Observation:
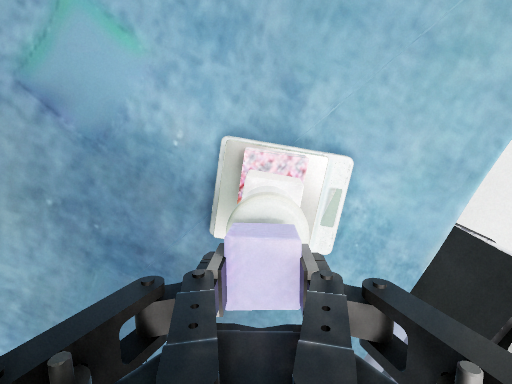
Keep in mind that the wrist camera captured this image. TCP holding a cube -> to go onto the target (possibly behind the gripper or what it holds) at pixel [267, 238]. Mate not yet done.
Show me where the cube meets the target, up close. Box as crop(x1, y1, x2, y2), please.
crop(200, 170, 350, 320)
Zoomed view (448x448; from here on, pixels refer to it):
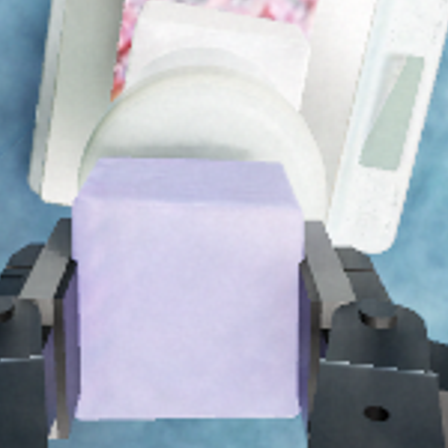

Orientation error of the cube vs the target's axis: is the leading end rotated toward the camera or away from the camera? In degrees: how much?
away, 7.2°

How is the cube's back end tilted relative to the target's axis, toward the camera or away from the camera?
toward

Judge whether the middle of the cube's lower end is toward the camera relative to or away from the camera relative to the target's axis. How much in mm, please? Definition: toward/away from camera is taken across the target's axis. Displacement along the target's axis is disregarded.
away, 3.3 mm

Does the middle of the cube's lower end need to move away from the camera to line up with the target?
no
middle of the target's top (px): (201, 204)
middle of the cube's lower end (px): (190, 243)
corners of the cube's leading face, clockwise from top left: (94, 156), (285, 155), (285, 329), (99, 329)
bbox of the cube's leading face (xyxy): [94, 155, 285, 329]
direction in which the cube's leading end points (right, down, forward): [0.04, -0.11, 0.99]
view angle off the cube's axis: 18.5°
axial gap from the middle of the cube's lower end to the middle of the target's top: 12.1 mm
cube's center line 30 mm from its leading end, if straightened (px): (188, 322)
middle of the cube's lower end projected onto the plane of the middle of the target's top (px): (191, 218)
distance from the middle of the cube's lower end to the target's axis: 3.8 mm
